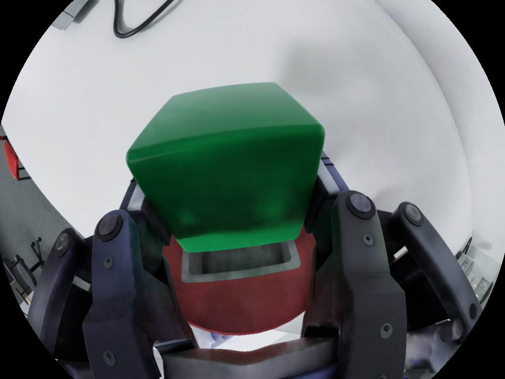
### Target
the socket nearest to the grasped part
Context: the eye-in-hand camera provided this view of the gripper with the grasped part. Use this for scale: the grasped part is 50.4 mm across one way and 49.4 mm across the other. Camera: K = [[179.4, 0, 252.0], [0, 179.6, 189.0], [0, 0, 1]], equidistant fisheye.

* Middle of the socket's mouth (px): (234, 225)
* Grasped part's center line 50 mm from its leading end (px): (221, 102)
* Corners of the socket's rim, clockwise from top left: (193, 197), (270, 186), (292, 261), (188, 275)
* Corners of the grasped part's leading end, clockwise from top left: (194, 176), (275, 166), (299, 240), (185, 254)
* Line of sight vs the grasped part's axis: 41 deg
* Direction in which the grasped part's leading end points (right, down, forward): [0.05, 0.70, 0.71]
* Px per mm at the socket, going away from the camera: 1.5
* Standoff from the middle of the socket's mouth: 13.8 mm
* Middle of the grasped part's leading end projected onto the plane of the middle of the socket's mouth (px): (240, 219)
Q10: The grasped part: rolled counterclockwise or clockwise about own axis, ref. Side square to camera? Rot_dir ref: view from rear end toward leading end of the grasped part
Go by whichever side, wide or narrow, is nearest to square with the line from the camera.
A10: Clockwise
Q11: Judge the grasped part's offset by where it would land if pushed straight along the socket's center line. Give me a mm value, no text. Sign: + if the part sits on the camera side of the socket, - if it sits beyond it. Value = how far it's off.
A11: -3.3
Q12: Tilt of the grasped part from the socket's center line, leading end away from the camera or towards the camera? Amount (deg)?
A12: 0 deg
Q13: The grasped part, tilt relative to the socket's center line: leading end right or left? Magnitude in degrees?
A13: Left, 1 deg
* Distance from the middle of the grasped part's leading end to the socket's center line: 5.1 mm
